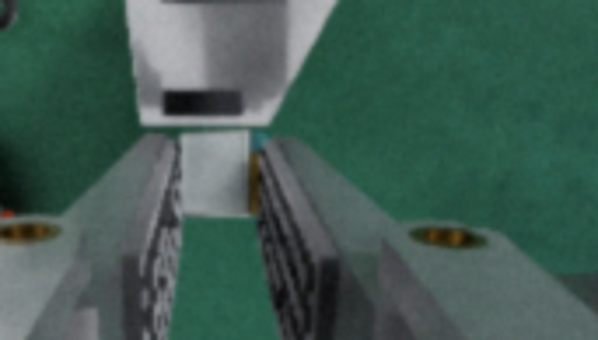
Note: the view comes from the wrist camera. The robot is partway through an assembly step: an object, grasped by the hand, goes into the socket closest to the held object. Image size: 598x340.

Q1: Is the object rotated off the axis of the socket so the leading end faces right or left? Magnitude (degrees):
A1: left, 1 deg

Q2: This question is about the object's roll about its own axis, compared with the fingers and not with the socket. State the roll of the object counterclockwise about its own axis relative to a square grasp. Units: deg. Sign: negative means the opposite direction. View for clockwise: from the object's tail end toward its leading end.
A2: +16

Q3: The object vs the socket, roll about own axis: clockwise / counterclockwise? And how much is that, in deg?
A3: counterclockwise, 20 deg

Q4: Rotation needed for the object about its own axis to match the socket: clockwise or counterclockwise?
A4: clockwise

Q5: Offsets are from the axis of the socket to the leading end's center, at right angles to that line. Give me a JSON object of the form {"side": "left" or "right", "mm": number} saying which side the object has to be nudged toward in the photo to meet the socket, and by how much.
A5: {"side": "left", "mm": 4.4}

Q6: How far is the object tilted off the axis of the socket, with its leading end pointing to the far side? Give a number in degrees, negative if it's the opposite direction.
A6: -10

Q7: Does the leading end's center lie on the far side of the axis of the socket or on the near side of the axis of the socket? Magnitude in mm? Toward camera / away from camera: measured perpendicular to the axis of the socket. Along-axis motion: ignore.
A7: Unclear from this view: somewhere between 9.0 mm to the near side and 1.0 mm to the far side. I'd look again from closer, or from another side.

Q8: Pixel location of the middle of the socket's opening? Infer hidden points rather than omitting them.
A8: x=205, y=104

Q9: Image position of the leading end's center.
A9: x=226, y=133

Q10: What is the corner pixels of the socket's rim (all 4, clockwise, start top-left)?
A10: x=160, y=89, x=254, y=90, x=243, y=117, x=161, y=116

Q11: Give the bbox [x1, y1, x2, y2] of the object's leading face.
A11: [177, 127, 271, 138]

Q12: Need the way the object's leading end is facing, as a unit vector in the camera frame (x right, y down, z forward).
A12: [-0.03, -0.99, -0.13]

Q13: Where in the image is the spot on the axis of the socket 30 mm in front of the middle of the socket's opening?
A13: x=207, y=243

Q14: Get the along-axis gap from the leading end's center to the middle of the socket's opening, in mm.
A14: 7.3 mm

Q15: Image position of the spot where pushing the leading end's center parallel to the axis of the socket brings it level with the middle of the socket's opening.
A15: x=225, y=99

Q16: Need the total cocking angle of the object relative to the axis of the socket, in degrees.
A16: 10 deg
